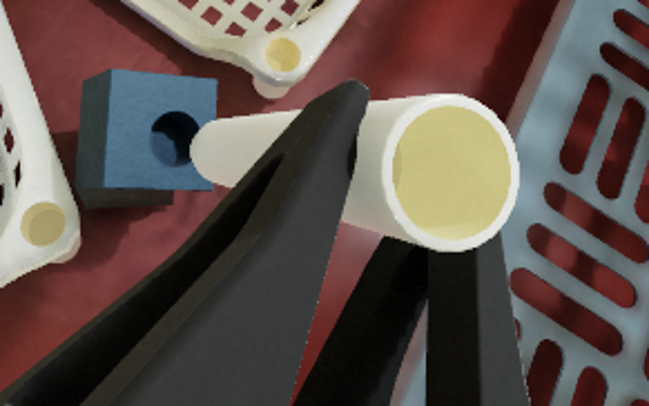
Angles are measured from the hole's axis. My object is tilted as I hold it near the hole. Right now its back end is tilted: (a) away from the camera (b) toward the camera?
b
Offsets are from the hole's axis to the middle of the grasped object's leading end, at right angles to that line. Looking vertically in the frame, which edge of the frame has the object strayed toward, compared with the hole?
The bottom edge
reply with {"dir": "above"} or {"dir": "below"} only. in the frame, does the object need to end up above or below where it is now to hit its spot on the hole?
{"dir": "above"}
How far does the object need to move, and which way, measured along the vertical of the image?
5.2 mm toward the top
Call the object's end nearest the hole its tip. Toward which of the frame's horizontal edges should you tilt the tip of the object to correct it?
Toward the bottom edge
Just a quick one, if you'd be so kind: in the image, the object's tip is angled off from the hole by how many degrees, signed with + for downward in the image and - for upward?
-2°
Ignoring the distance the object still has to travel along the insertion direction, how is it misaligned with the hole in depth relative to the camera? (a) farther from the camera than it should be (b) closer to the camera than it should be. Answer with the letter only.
b
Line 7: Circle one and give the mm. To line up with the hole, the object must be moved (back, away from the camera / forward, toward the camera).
Back, away from the camera, 4.4 mm
